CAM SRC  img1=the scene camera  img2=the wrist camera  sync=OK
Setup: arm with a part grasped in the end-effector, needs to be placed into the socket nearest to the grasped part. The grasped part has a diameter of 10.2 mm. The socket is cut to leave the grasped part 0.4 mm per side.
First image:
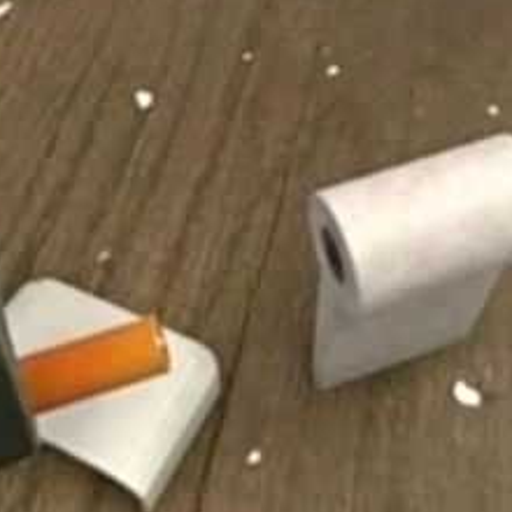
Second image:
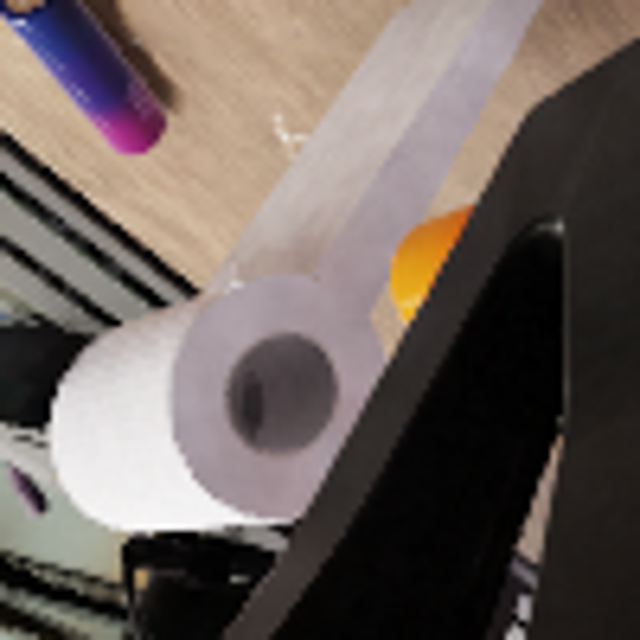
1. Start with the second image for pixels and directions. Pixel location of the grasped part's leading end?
x=439, y=282

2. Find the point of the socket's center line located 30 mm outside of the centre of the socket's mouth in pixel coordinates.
x=426, y=362

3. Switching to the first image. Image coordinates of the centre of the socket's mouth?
x=332, y=255

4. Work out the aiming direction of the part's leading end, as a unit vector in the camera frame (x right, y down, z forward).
[0.95, -0.28, 0.10]

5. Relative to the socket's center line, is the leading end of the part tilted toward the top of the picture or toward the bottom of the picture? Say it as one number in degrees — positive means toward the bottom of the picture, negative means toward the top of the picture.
1

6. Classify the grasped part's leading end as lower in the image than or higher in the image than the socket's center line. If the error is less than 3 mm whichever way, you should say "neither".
lower

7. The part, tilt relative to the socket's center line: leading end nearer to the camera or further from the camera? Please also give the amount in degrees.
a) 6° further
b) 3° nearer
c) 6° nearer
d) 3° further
c

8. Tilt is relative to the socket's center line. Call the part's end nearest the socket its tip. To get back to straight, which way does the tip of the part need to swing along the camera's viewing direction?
Away from the camera

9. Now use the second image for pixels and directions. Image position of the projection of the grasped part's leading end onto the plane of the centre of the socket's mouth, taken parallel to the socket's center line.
x=285, y=327

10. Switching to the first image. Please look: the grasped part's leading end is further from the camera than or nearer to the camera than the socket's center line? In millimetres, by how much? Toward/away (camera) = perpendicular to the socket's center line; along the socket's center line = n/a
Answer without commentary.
further, 3 mm

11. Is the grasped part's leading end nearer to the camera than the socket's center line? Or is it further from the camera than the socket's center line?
further

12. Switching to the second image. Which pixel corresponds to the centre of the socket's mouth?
x=284, y=393

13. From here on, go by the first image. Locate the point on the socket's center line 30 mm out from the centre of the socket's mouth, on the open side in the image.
x=170, y=308

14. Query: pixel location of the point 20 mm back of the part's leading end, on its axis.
x=51, y=378

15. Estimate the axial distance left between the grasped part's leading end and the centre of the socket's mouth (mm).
32 mm

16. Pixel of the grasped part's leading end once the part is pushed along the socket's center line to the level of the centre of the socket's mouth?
x=338, y=284

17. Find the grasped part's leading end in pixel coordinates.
x=164, y=342
